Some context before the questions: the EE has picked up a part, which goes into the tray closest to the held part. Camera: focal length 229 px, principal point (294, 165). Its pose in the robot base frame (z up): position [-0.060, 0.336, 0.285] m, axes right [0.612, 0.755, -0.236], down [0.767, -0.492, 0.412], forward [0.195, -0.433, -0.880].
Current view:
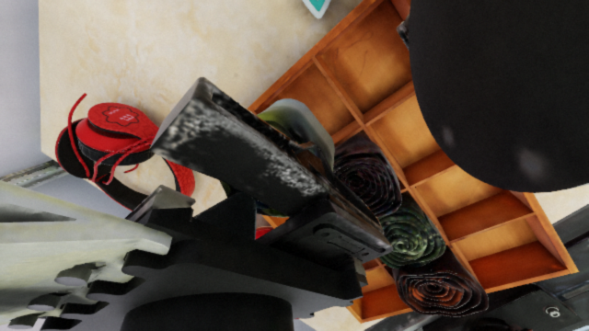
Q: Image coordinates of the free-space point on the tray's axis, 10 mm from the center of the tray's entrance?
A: (303, 120)
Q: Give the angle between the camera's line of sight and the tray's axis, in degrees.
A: 17°
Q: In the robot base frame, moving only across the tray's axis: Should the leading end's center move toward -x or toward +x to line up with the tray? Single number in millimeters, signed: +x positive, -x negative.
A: -9.0
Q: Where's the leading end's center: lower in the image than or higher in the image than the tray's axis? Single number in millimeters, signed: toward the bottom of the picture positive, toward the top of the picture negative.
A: +20.5
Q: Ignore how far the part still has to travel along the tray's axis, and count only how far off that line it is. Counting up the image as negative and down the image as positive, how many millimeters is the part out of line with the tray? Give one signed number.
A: +20.5 mm
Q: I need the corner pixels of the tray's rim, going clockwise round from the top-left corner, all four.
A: (254, 110), (311, 58), (361, 126), (300, 167)
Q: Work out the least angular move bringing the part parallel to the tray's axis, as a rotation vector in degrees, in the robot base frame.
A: [1, -4, 0]
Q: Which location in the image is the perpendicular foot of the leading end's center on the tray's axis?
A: (298, 126)
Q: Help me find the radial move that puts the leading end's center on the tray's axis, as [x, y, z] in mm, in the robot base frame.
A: [-9.0, 21.4, 0.0]
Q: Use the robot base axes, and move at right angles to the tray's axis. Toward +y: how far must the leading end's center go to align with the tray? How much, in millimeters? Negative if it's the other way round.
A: +21.4
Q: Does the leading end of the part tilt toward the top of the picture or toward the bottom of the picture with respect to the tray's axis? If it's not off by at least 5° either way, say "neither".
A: neither
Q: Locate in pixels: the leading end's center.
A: (287, 145)
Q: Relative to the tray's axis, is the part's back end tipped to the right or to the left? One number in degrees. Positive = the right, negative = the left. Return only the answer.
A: +3
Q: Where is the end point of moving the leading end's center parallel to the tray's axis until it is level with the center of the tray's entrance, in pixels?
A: (295, 136)
